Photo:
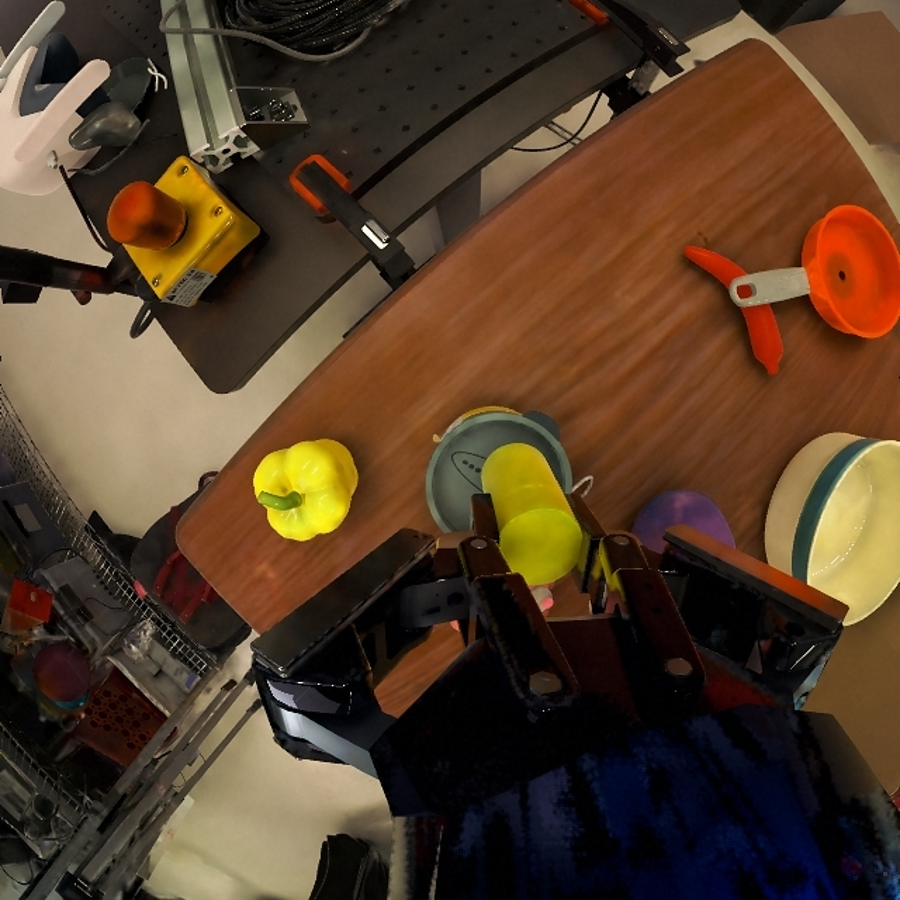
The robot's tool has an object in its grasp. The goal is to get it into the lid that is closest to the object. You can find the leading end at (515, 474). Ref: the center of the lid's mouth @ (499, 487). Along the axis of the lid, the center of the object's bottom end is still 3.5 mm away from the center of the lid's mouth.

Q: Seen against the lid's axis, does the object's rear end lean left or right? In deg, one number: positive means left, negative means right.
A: -2
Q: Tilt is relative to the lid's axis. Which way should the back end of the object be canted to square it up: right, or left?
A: It should be canted left.
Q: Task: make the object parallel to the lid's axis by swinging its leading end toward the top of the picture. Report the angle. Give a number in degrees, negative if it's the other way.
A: -11
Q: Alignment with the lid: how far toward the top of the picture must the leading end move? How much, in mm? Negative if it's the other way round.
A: -6.6
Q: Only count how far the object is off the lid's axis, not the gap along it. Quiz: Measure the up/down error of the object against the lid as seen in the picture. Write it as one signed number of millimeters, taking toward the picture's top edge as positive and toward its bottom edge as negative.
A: +6.6 mm
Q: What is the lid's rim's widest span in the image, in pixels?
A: 133
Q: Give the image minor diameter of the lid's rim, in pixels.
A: 128
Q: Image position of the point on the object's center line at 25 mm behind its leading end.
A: (523, 501)
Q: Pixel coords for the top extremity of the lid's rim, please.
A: (500, 420)
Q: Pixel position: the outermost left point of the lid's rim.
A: (432, 486)
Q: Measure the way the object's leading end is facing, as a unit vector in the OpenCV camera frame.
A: [0.00, -0.36, 0.93]
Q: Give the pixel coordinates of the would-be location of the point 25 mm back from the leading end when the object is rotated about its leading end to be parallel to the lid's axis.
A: (522, 489)
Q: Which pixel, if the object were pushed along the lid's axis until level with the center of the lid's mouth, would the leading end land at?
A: (514, 473)
